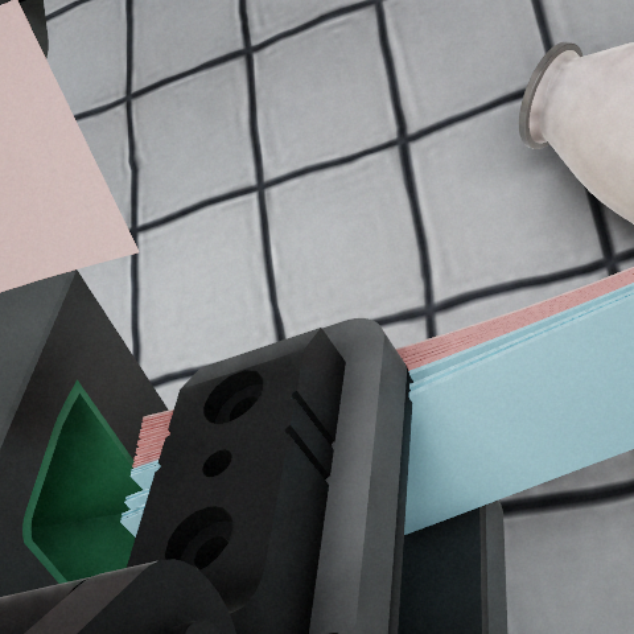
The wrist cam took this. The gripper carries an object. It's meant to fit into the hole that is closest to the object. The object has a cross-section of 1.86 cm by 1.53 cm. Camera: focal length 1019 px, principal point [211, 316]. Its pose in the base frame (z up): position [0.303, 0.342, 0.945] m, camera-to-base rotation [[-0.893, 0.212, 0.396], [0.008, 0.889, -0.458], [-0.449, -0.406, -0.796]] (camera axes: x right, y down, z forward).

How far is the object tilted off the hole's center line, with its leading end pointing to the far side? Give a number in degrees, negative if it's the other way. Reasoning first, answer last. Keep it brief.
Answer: If it were straight, the object would be seen about 62° from end-on
It's seen about 60° from end-on
Its rear end leans 62 - 60 = 2° to the near side, so its leading end points to the far side
=> 2
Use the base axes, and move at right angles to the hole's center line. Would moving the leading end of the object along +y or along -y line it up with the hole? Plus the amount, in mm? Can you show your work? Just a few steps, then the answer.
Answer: Move toward the bottom of the picture ≈ -0.2 mm, along [0.00, 0.95, -0.32]
Move to the far side ≈ -2.7 mm, along [0.00, -0.32, -0.95]
y: -0.2 × 0.95 + -2.7 × -0.32 = 0.7 mm
=> +y, 0.7 mm
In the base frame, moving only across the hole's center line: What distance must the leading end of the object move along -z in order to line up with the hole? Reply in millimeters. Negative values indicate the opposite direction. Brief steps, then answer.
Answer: Move toward the bottom of the picture ≈ -0.2 mm, along [0.00, 0.95, -0.32]
Move to the far side ≈ -2.7 mm, along [0.00, -0.32, -0.95]
z: -0.2 × -0.32 + -2.7 × -0.95 = 2.6 mm
=> -2.6
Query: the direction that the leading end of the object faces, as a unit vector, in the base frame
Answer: [0.99, 0.12, -0.09]
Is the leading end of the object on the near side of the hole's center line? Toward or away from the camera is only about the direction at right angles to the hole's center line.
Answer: No
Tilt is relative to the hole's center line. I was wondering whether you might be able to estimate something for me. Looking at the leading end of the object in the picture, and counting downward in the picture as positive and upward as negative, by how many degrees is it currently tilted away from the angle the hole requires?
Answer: +8°
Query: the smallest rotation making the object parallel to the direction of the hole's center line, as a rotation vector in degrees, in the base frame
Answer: [0, -5, -7]
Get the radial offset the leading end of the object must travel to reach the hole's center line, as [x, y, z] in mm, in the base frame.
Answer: [0.0, 0.6, 2.6]
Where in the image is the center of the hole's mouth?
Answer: [102, 520]
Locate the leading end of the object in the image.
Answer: [170, 511]
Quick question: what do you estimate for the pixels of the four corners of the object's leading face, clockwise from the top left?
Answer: [138, 419], [216, 506], [202, 606], [116, 518]
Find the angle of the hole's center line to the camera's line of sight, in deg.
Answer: 59 degrees
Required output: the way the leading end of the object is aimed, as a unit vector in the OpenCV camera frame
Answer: [-0.84, 0.35, 0.41]
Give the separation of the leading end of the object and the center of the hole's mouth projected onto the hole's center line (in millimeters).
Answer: 7.9 mm
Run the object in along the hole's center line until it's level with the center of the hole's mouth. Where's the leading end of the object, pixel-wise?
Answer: [114, 520]
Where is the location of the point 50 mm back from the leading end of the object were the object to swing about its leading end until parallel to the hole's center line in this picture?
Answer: [605, 443]
